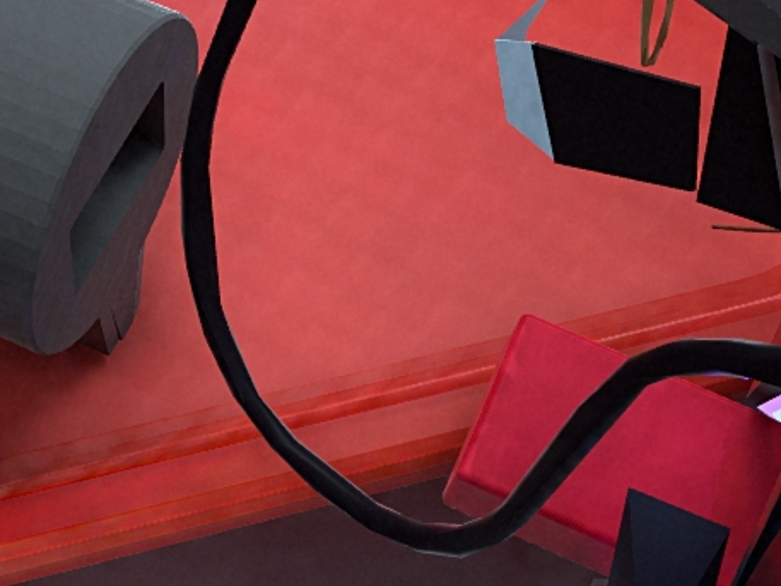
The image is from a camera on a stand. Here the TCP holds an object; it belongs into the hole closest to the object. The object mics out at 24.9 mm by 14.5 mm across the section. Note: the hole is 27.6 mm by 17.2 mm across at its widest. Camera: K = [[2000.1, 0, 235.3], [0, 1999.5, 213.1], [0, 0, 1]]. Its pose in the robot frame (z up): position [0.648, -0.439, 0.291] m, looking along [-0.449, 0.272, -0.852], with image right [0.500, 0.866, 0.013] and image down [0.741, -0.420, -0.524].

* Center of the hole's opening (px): [119, 187]
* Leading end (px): [481, 406]
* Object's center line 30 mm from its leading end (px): [693, 499]
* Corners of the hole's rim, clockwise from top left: [163, 77], [165, 147], [75, 296], [68, 230]
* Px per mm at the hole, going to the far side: 2.0
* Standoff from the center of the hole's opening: 56.8 mm
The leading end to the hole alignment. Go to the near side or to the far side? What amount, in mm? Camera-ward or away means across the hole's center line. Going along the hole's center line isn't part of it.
Near side, 2.8 mm
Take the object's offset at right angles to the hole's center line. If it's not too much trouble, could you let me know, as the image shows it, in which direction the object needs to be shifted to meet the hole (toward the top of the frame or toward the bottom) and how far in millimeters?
Toward the top of the frame, 8.4 mm
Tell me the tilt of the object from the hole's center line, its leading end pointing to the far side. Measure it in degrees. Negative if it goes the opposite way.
-6
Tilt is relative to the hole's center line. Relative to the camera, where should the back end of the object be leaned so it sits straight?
Toward the camera
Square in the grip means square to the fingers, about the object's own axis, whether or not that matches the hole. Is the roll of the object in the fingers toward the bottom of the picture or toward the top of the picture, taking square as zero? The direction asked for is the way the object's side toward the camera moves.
Up
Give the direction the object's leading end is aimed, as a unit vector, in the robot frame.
[-0.80, -0.60, 0.10]
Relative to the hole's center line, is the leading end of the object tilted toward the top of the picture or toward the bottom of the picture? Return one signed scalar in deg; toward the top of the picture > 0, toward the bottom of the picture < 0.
1
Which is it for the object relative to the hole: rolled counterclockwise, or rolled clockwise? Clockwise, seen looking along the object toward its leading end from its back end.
Counterclockwise
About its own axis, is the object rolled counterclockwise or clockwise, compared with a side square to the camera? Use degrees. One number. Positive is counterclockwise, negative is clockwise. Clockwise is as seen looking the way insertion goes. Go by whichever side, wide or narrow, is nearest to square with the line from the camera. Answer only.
-20
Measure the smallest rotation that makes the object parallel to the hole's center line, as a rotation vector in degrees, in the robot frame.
[3, -5, -2]
